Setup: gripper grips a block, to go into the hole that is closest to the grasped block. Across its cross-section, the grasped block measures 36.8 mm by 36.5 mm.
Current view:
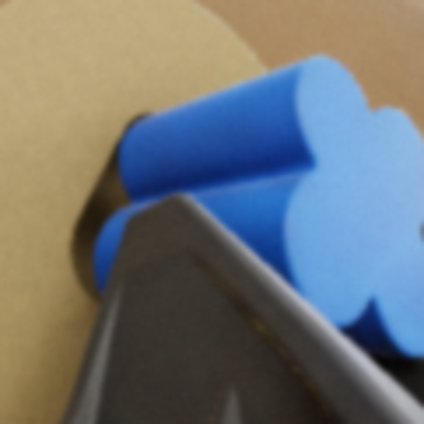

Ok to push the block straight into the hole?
No. Turn the block 14 degrees clockwise, as seen from its rear end. Then slide it straight in.
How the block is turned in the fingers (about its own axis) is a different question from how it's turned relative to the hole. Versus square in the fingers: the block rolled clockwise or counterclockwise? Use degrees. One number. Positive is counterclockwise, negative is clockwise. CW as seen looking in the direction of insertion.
5
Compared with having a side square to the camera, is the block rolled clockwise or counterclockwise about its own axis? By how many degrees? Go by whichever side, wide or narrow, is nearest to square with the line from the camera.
Clockwise, 23 degrees
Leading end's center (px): [184, 226]
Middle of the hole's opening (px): [172, 228]
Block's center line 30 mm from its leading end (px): [315, 209]
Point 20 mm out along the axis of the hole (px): [251, 220]
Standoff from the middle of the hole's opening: 3.2 mm
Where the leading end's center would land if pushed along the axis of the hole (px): [172, 227]
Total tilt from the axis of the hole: 1 degree
